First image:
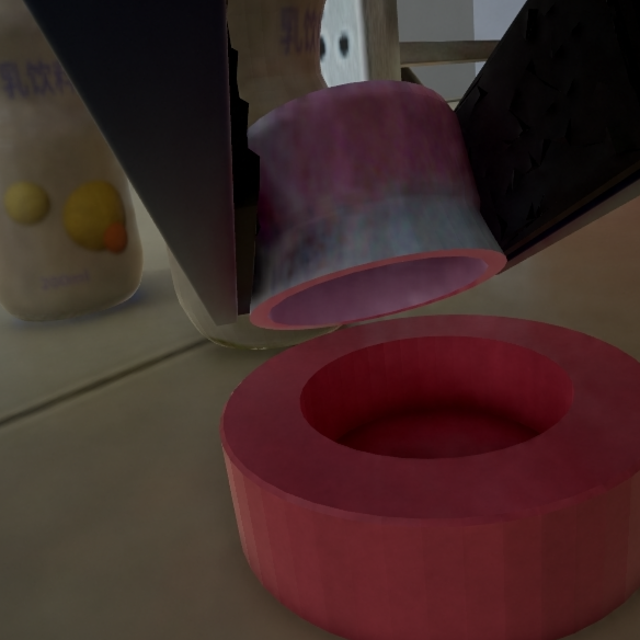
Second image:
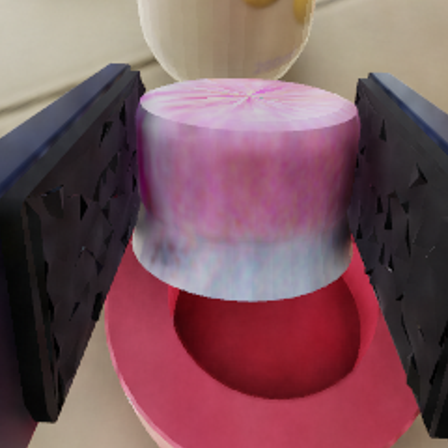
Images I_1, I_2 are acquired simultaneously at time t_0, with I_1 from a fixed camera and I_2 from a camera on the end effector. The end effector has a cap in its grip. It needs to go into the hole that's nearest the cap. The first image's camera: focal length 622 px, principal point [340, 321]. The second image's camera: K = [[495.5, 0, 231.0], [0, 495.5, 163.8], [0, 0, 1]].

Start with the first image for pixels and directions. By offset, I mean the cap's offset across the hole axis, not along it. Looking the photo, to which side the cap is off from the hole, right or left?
Left
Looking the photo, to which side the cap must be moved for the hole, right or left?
Right
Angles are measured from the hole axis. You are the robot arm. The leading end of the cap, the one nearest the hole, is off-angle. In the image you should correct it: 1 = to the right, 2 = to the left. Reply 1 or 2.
2
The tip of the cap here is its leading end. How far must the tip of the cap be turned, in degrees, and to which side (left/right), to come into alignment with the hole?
9 degrees, left
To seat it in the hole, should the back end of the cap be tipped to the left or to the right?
right
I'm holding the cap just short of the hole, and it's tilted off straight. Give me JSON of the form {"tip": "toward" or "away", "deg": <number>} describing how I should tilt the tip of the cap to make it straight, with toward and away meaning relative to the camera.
{"tip": "away", "deg": 29}
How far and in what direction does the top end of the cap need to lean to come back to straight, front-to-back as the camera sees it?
29° toward the camera
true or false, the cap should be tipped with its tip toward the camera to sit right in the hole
false
